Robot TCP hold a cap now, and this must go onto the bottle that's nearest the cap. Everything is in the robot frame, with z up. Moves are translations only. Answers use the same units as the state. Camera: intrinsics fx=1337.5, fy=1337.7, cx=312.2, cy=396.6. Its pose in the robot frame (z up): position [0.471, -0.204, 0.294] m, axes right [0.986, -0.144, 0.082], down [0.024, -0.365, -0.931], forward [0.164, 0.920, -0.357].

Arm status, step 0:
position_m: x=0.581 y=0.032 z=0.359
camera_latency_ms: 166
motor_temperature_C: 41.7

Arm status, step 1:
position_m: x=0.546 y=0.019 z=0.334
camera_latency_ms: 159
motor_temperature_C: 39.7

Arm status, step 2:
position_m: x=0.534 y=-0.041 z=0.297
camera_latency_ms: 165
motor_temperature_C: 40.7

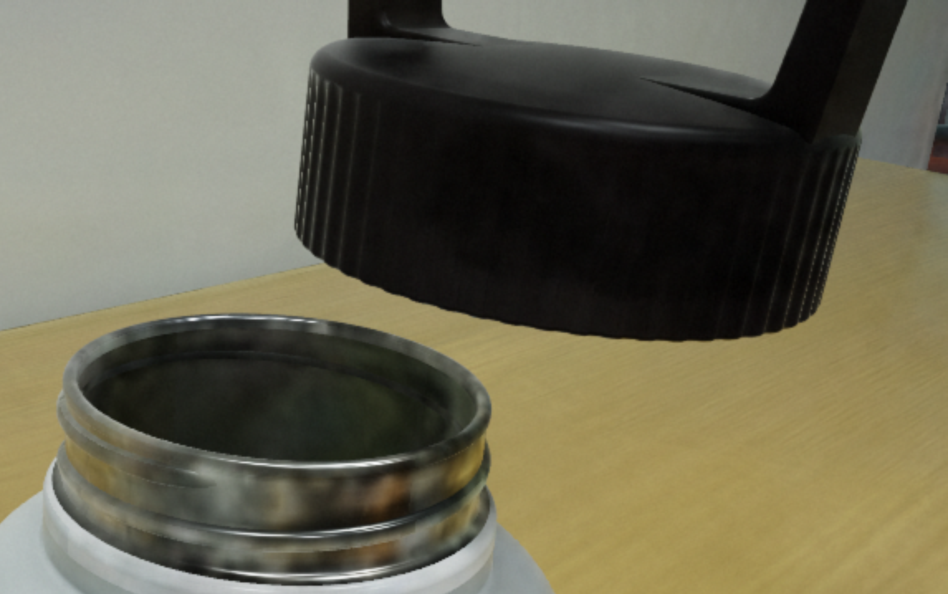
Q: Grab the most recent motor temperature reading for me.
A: 40.7 C
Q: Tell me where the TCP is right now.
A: x=0.534 y=-0.041 z=0.297
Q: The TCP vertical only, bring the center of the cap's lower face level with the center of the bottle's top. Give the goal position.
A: x=0.534 y=-0.041 z=0.277
